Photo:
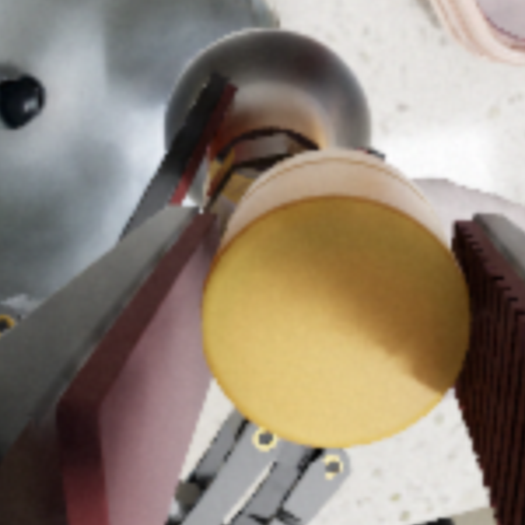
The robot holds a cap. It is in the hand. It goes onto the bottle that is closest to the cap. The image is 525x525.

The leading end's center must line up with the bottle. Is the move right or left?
Left
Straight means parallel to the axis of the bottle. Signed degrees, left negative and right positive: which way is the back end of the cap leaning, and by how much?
-4.5°
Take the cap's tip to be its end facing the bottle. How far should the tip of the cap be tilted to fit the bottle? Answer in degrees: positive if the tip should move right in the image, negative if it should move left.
-4.5°
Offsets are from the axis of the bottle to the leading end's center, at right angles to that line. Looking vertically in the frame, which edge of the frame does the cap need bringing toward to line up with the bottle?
The bottom edge
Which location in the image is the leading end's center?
x=334, y=251
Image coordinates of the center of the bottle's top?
x=272, y=220
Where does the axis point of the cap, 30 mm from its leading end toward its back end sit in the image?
x=335, y=325
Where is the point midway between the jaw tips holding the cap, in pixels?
x=334, y=290
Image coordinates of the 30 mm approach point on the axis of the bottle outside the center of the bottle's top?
x=275, y=260
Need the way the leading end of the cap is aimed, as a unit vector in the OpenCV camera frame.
[0.02, -0.51, 0.86]
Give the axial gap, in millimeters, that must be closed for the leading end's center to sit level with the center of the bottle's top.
Hard to tell when looking along the axis: about 32 to 50 mm. A look from the side would help.
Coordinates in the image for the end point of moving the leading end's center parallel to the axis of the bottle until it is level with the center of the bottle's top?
x=317, y=200
